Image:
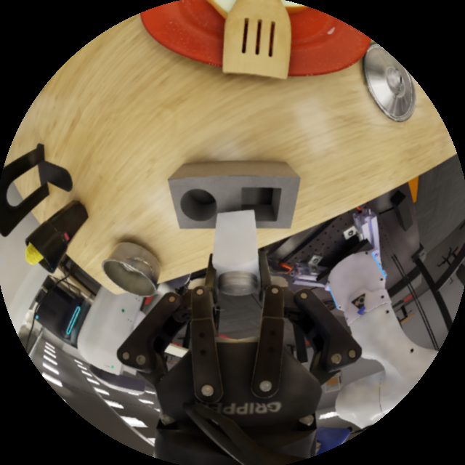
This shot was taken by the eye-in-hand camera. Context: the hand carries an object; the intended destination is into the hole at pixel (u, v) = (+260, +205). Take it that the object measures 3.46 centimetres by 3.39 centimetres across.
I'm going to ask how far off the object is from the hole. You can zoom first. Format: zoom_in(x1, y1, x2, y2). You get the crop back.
zoom_in(150, 150, 320, 320)
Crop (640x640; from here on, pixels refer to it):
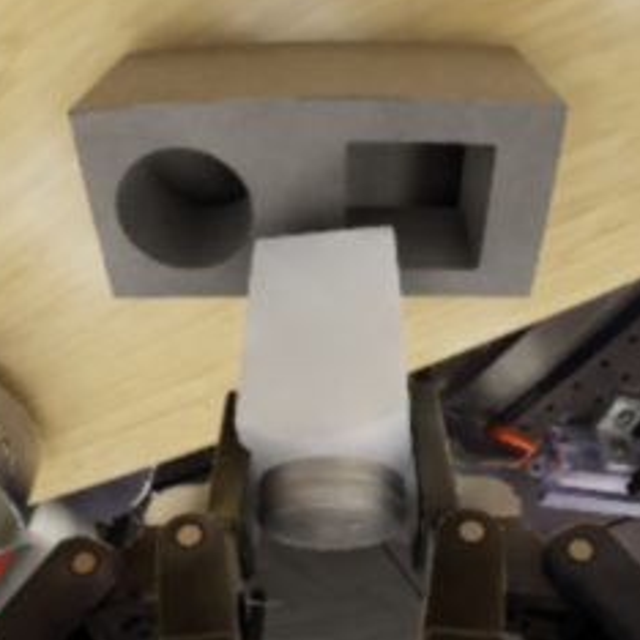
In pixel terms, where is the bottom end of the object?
(332, 278)
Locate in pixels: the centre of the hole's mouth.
(417, 209)
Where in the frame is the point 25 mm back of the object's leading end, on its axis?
(332, 358)
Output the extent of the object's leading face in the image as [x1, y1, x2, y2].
[253, 223, 401, 324]
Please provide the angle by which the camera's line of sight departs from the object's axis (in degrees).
48 deg
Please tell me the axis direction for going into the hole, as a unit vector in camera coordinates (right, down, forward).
[0.03, -0.64, 0.77]
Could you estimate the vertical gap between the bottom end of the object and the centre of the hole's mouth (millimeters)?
9 mm
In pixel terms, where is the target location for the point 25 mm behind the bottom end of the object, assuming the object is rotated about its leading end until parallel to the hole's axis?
(332, 344)
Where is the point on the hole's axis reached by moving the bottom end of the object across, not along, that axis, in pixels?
(421, 228)
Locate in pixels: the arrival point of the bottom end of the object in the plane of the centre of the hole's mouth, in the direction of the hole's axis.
(332, 258)
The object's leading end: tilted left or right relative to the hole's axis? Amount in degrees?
Right, 1 deg
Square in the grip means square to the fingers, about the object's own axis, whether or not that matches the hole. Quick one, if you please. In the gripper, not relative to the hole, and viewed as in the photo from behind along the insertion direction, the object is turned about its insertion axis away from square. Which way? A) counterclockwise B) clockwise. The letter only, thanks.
A
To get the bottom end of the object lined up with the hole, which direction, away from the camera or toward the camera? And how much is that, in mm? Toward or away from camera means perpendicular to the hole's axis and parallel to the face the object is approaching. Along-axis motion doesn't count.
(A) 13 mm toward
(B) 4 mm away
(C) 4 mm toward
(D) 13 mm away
A
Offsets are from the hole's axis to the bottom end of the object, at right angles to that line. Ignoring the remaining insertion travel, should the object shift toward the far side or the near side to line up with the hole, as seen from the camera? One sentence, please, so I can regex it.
It should shift toward the near side.
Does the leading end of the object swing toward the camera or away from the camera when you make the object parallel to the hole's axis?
Away
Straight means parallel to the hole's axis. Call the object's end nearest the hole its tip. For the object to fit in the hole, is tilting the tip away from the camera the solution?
Yes
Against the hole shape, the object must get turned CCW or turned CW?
CW
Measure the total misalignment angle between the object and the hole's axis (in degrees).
12 deg
